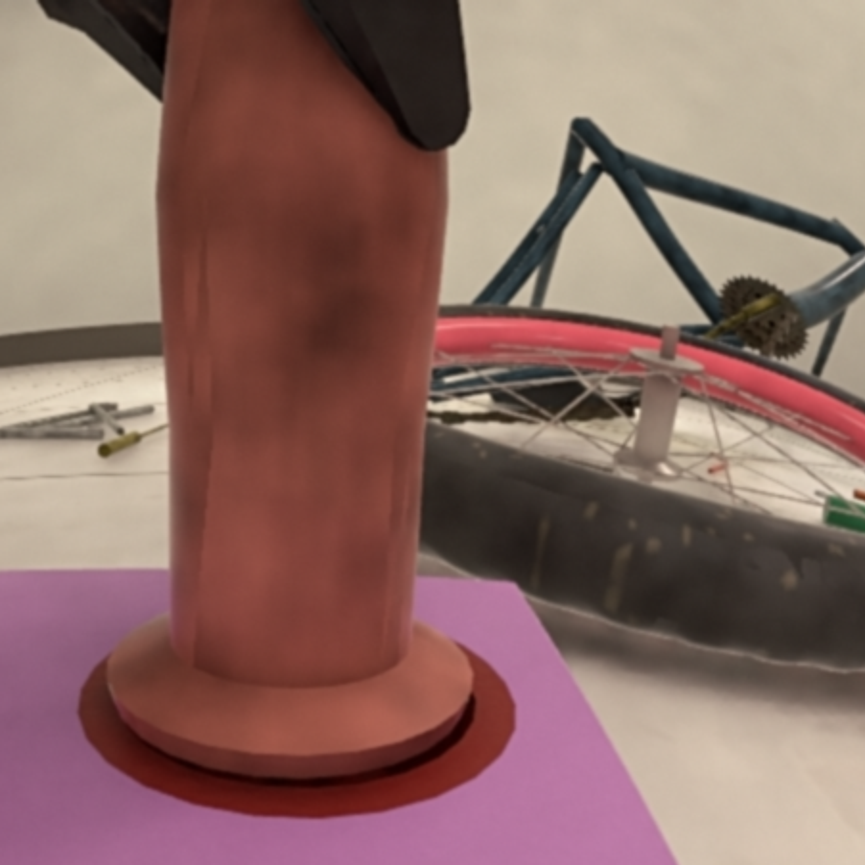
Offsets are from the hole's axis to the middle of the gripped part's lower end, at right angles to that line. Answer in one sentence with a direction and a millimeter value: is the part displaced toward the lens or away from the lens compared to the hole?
It is displaced 1.9 mm toward the lens.
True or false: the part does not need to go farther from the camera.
False
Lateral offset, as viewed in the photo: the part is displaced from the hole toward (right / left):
Left
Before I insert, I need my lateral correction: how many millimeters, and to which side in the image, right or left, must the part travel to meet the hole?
1.0 mm, right
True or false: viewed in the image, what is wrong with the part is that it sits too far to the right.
False
